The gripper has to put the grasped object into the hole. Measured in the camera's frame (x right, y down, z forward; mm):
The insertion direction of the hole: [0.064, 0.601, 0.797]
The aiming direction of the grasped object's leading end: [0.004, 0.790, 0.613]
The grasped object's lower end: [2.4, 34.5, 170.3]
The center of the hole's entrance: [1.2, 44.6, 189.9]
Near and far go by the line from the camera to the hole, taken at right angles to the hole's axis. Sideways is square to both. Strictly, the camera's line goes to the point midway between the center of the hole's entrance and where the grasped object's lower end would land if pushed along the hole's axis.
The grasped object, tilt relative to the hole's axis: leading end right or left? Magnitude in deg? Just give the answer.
left, 5 degrees
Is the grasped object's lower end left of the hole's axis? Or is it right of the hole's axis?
right
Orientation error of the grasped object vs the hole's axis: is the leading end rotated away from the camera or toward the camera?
toward
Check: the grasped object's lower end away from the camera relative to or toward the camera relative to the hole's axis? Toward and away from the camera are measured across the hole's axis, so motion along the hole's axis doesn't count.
toward
